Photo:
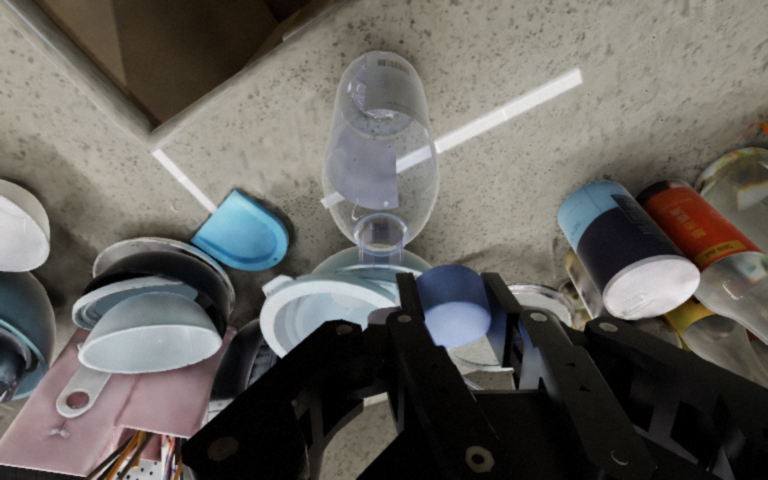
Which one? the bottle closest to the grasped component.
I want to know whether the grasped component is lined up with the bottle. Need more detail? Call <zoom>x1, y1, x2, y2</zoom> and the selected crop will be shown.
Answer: <zoom>300, 150, 560, 410</zoom>
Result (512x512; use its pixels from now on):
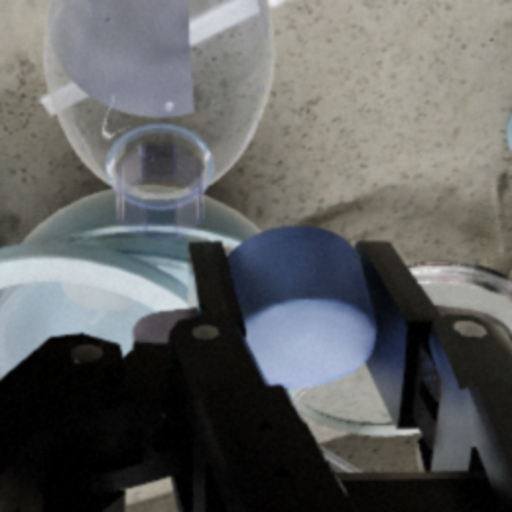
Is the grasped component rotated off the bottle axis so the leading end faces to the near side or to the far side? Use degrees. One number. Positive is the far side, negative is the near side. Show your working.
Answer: If it were straight, the grasped component would be seen about 47° from end-on
It's seen about 49° from end-on
Its rear end leans 49 - 47 = 2° to the far side, so its leading end points to the near side
Final answer: -2
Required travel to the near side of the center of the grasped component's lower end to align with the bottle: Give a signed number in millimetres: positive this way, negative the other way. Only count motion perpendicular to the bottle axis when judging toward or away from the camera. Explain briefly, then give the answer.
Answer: Leading end at (289, 275), bottle at (160, 209)
Gap along the axis ≈ 41.1 mm
Pushed straight on, it lands at (268, 156)
Its miss has a component of 43.6 px to the near side
Scale that way ≈ 2.95 px/mm
Offset = 43.6 / 2.95 = 14.8 mm
Final answer: -14.8
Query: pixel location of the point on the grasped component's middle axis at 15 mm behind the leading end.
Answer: (299, 332)
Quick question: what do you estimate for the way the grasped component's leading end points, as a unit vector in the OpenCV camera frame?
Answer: [-0.01, -0.65, 0.76]
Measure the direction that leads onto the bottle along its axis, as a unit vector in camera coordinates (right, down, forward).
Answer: [-0.01, -0.64, 0.77]
